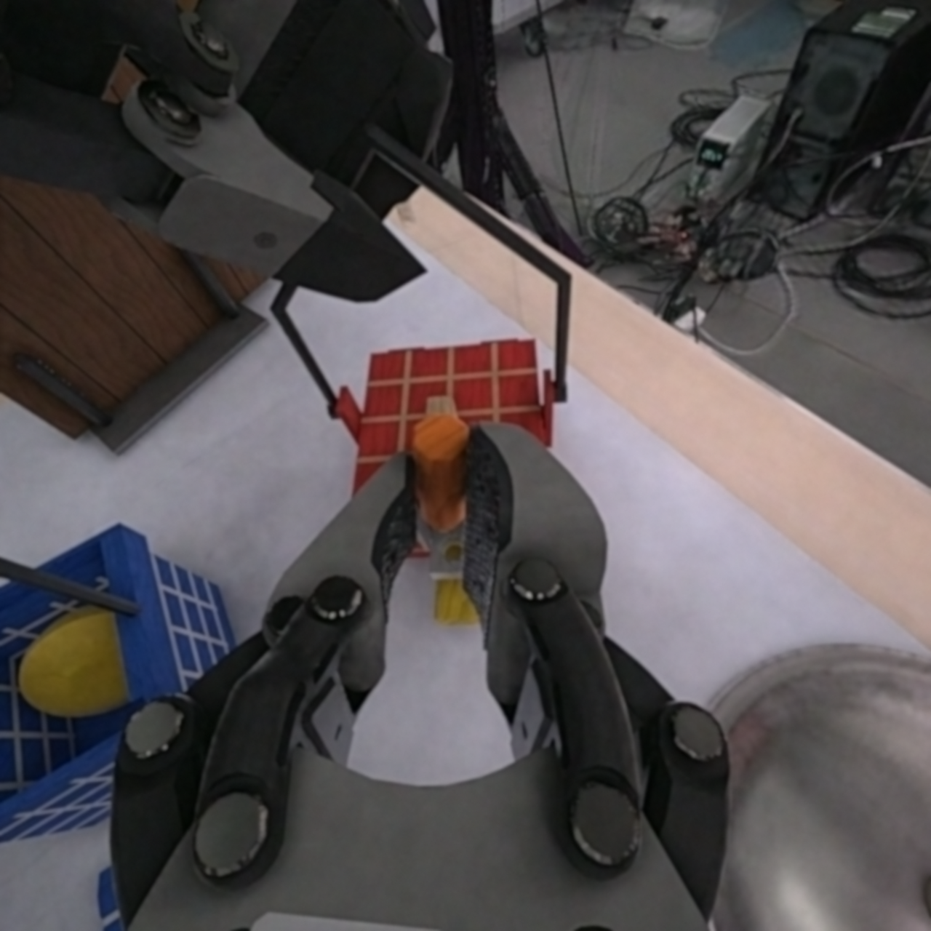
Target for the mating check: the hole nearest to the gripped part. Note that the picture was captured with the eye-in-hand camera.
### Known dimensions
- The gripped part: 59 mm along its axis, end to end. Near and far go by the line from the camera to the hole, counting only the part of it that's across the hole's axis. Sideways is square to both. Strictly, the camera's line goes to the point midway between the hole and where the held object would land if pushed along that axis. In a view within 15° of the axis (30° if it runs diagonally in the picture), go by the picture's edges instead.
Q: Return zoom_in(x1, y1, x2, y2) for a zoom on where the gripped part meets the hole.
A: zoom_in(380, 480, 490, 590)
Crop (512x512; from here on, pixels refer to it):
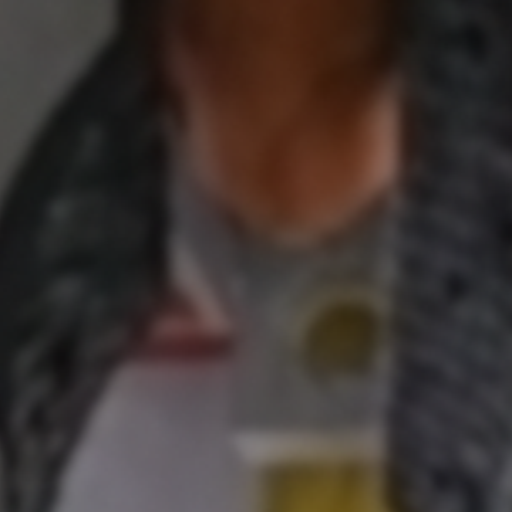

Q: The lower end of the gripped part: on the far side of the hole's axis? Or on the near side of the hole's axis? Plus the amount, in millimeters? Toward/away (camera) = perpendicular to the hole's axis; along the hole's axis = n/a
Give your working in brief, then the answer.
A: Bottom at (298, 224), hole at (335, 319)
Gap along the axis ≈ 15.4 mm
Pushed straight in, it lands at (333, 299)
Its miss has a component of 19.9 px to the far side
Scale that way ≈ 12.08 px/mm
Offset = 19.9 / 12.08 = 1.6 mm
So: far side, 1.6 mm

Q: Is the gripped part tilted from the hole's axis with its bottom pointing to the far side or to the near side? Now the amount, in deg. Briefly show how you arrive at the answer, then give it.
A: Bottom at (298, 224)
30 mm back along its center line: (292, 43)
If it were straight, that would be at (214, 39)
The difference has a component of 34.6 px to the near side
At about 14.47 px/mm, that's 34.6 / 14.47 = 2.4 mm
Its back end leans asin(2.4 / 30) = 5° that way, so its bottom points to the far side
So: far side, 5°

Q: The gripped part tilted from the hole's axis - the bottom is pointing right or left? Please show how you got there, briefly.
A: Bottom at (298, 224)
30 mm back along its center line: (292, 43)
If it were straight, that would be at (214, 39)
The difference has a component of 68.6 px right
At about 16.49 px/mm, that's 68.6 / 16.49 = 4.2 mm
Its back end leans asin(4.2 / 30) = 8° that way, so its bottom points left
So: left
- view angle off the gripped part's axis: 21°
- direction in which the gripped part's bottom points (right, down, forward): [-0.02, 0.48, 0.88]
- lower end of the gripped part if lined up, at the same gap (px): (301, 246)
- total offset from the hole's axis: 1.7 mm
